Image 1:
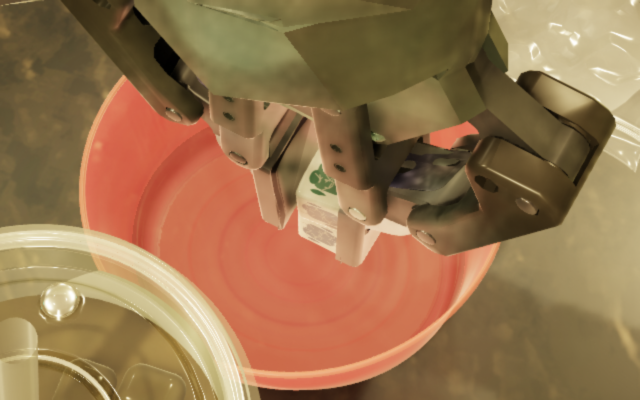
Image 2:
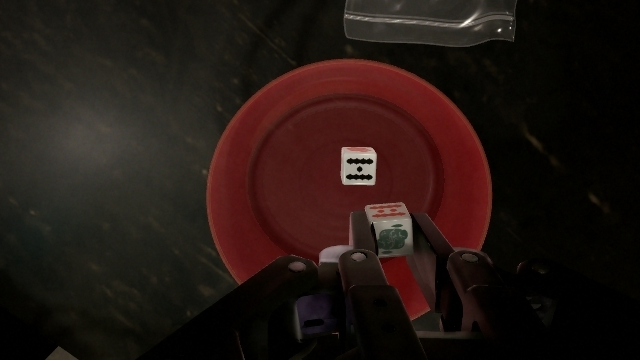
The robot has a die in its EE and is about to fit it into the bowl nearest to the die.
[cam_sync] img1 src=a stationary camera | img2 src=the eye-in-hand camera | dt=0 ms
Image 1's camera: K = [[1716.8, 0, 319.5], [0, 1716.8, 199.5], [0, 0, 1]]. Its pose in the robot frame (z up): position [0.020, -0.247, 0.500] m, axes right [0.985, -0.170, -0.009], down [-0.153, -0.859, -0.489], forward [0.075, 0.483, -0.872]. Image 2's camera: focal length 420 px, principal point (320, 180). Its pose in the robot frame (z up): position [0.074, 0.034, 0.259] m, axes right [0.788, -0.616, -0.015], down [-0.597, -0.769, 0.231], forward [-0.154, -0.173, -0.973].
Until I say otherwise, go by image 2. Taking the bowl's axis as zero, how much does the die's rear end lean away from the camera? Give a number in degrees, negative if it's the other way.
5

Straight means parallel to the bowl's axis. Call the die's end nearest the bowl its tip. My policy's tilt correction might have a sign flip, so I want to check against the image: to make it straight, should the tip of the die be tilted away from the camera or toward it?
The tip should be tilted away from the camera.

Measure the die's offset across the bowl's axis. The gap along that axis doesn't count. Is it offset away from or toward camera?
Away

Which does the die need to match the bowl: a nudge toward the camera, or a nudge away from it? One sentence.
It needs a nudge toward the camera.

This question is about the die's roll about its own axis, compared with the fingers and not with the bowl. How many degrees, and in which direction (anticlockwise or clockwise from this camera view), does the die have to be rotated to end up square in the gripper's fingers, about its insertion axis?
8°, clockwise

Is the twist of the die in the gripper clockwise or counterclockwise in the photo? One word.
counterclockwise

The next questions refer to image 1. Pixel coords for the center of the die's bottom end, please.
(335, 202)

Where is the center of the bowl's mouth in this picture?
(293, 176)

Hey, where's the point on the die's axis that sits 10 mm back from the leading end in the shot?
(334, 186)

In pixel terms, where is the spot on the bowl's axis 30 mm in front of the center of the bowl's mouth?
(290, 118)

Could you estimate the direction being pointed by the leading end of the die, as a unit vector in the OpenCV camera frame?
[0.03, 0.41, 0.91]

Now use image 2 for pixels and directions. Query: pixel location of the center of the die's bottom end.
(385, 220)

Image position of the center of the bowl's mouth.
(347, 207)

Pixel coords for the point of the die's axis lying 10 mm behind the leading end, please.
(389, 231)

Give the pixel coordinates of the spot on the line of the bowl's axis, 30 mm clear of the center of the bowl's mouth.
(352, 233)

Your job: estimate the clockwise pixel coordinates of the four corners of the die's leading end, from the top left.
(364, 204), (403, 200), (405, 236), (367, 240)

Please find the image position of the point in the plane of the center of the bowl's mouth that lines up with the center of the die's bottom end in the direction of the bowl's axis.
(383, 217)

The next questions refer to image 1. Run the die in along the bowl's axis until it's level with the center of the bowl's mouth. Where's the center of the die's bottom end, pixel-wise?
(335, 210)

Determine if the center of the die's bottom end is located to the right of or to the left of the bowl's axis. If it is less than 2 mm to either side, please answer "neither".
Right
